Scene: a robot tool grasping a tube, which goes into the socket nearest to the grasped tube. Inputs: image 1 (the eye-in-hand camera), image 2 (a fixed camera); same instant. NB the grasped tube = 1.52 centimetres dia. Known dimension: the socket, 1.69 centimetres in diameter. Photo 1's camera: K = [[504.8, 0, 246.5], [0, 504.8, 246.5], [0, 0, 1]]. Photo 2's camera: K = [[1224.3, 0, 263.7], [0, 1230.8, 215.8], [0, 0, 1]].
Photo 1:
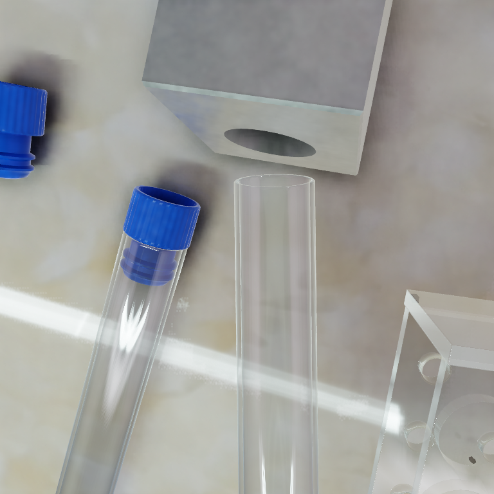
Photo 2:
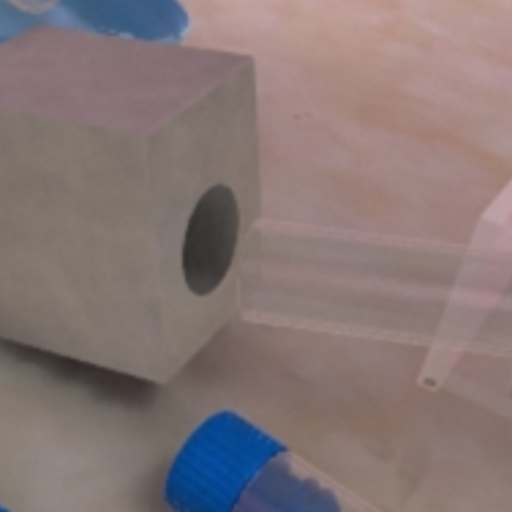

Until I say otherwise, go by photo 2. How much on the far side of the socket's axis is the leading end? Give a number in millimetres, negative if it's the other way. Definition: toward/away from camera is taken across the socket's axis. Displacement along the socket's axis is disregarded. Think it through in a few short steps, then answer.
Photo 2: leading end at (251, 269), socket at (211, 240)
Photo 1: leading end at (274, 181), socket at (269, 143)
Let g be the gap along the axis, d the offset away from photo 2's camera, and s the offset downward in photo 2
s ≈ 2.9 mm
In photo 2 it looks 6.8 mm out along the axis: 0.89 g + 0.46 d = 6.8
In photo 1 it looks 2.2 mm across the axis (right is positive): 0.93 d - 0.37 s = 2.2
Solving: g = 5.8 mm, d = 3.5 mm
Answer: +3.5

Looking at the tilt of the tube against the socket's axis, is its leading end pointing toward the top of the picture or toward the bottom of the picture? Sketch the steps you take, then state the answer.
Leading end at (251, 269)
30 mm back along its center line: (452, 296)
If it were straight, that would be at (441, 313)
The difference has a component of 19.4 px toward the top of the picture
At about 7.1 px/mm, that's 19.4 / 7.1 = 2.7 mm
Its back end leans asin(2.7 / 30) = 5° that way, so its leading end points toward the bottom of the picture
Answer: down

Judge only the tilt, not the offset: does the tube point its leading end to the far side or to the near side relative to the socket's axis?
near side
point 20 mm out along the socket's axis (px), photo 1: (247, 252)
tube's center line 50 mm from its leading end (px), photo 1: (277, 450)
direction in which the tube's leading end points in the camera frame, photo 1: [-0.01, -1.00, 0.03]
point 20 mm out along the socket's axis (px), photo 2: (333, 267)
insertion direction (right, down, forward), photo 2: [-0.89, -0.19, 0.42]
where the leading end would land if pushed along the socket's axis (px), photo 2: (217, 261)
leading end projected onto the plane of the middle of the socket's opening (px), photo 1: (280, 151)
